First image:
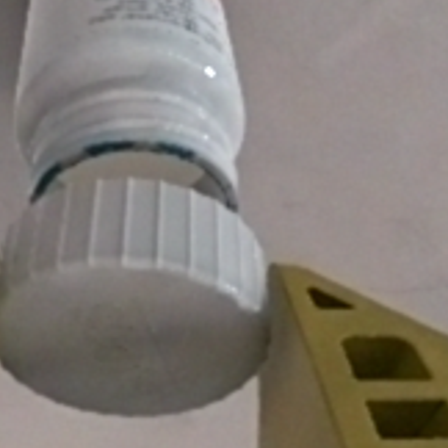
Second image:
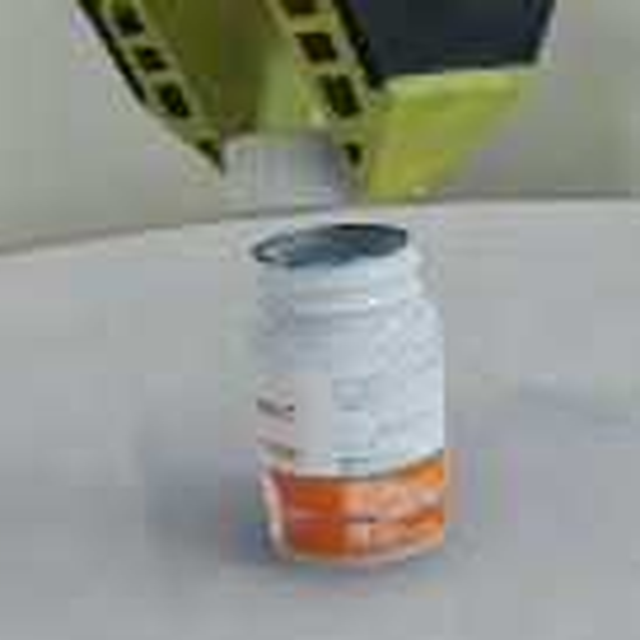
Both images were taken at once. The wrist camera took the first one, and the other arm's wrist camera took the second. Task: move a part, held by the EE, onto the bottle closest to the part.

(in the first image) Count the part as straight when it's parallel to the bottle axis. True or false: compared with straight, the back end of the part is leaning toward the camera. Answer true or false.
true
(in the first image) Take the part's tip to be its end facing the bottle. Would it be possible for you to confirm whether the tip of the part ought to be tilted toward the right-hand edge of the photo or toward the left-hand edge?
It ought to be tilted toward the left-hand edge.
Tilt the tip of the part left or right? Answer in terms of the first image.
Left
